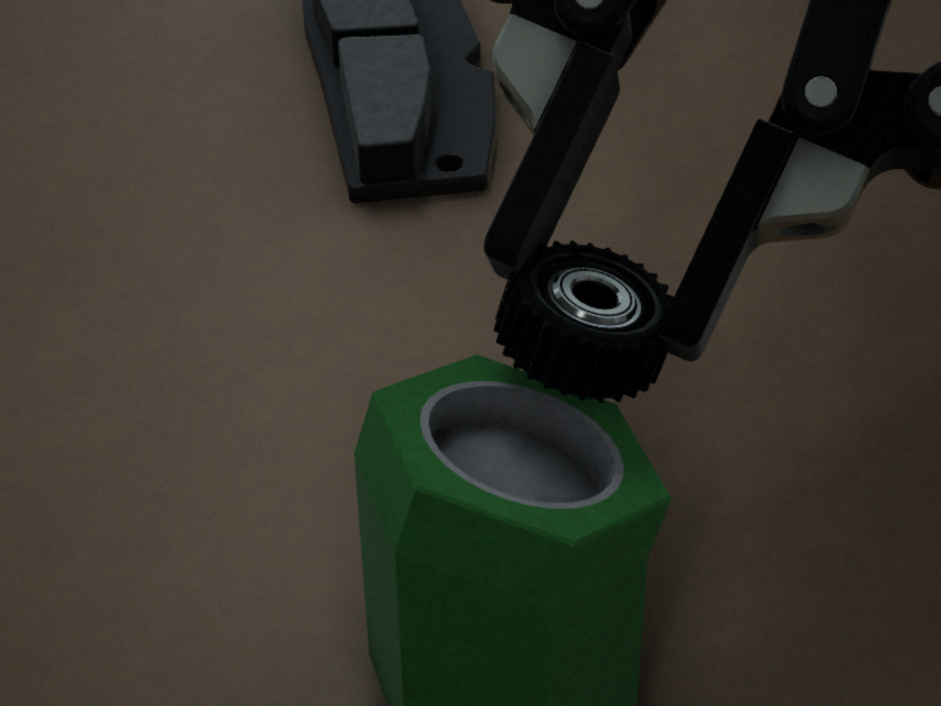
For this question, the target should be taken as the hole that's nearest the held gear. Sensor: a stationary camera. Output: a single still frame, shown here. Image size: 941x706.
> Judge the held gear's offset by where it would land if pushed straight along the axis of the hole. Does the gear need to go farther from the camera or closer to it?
Closer to the camera, by 17 mm.
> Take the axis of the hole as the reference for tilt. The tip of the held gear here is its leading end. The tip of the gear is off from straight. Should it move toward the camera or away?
toward
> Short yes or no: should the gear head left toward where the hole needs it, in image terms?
Yes
